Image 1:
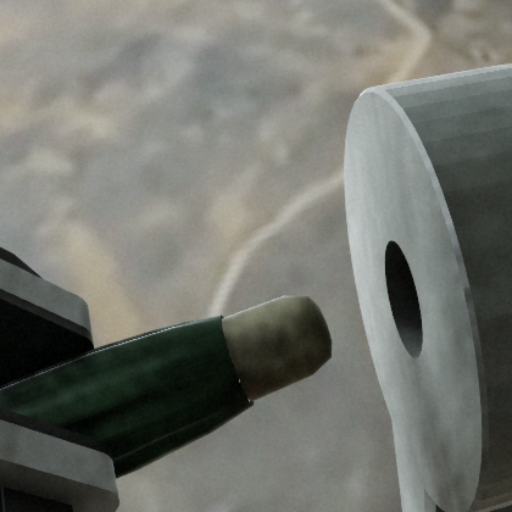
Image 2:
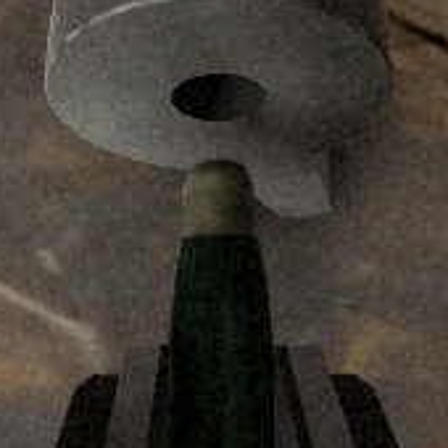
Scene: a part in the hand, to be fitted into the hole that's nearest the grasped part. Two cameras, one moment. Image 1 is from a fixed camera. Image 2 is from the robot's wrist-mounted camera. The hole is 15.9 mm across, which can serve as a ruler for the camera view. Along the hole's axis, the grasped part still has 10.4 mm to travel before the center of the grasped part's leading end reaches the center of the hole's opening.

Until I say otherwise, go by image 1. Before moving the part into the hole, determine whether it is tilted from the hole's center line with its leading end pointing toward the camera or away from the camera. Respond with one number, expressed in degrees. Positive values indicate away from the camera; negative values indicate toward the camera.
-11.9
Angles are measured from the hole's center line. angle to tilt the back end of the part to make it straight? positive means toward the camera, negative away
+11.9°
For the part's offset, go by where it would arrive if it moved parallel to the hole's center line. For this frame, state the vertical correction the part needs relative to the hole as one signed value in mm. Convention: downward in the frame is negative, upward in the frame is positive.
+0.9 mm
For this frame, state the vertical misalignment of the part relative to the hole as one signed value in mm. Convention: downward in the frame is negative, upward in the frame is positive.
-0.9 mm
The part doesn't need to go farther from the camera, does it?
No, it doesn't.
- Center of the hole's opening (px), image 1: (402, 299)
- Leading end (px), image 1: (327, 323)
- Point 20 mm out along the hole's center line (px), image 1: (255, 333)
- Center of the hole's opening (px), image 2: (219, 98)
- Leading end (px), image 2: (218, 160)
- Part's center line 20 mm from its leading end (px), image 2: (220, 285)
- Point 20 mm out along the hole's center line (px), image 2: (220, 212)
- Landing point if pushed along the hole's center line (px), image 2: (217, 104)
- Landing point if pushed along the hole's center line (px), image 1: (401, 306)
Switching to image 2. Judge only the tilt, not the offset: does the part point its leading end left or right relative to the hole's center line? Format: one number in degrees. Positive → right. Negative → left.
-0.3
